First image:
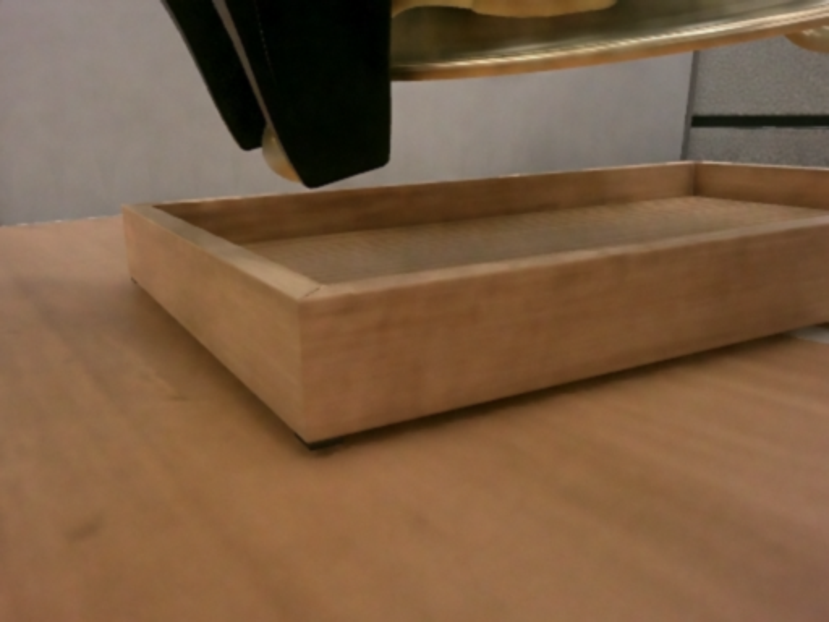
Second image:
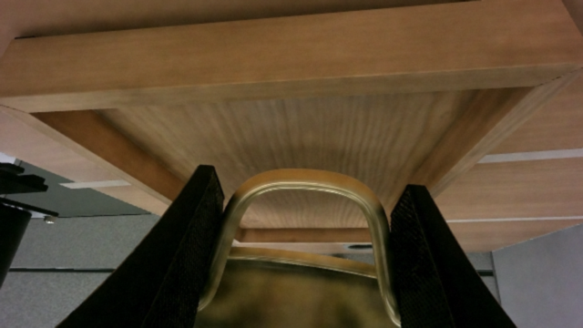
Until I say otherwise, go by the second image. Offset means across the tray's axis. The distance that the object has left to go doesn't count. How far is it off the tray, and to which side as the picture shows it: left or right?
1.5 mm to the right
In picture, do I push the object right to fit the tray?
No
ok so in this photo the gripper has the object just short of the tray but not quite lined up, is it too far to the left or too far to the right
too far to the right
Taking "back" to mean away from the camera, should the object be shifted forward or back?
forward
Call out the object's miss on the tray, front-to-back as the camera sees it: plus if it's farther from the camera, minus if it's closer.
+1.5 mm
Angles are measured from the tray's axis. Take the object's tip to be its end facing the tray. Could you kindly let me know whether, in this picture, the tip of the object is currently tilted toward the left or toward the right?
The tip is tilted toward the right.
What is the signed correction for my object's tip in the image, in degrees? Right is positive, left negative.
-5.1°
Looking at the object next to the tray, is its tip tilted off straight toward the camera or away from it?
Its tip is tilted off away from the camera.
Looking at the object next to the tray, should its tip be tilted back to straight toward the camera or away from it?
Its tip should be tilted back toward the camera.
